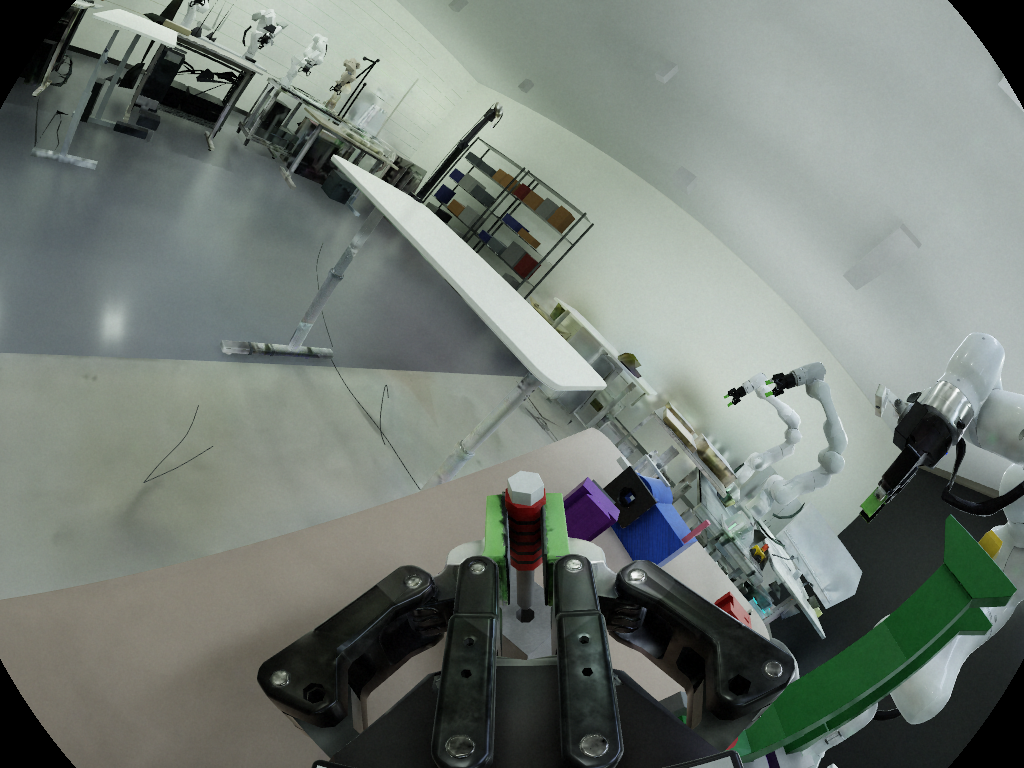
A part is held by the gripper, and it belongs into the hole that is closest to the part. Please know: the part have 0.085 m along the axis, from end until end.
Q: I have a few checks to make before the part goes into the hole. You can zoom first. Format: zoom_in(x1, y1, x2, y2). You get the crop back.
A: zoom_in(480, 540, 580, 640)
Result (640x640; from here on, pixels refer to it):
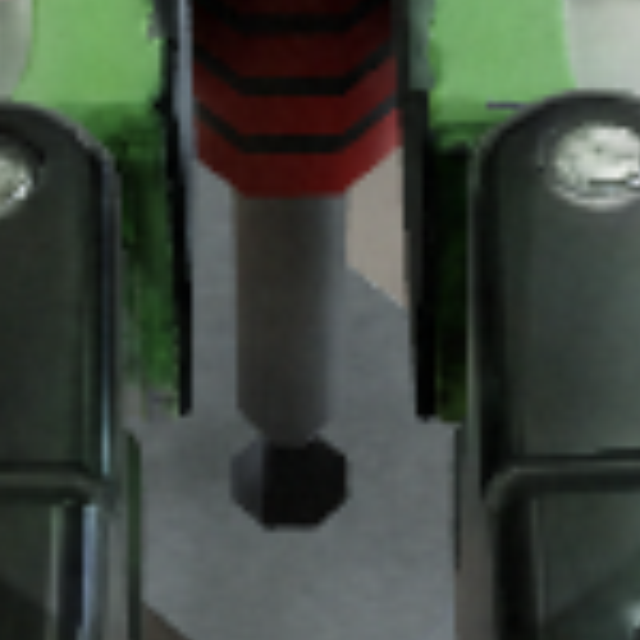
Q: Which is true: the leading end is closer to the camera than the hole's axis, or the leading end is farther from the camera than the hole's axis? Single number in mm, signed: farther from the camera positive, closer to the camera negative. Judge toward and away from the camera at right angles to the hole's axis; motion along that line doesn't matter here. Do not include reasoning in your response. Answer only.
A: 2
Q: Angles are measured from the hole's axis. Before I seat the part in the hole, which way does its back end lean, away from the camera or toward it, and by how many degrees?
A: Away from the camera, by 2 degrees.
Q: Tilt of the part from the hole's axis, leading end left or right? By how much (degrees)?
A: 1° right
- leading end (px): (289, 423)
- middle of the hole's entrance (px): (290, 479)
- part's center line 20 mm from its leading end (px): (290, 285)
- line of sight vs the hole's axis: 28°
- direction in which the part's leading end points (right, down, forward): [0.02, 0.89, 0.45]
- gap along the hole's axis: 5 mm
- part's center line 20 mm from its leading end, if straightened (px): (295, 294)
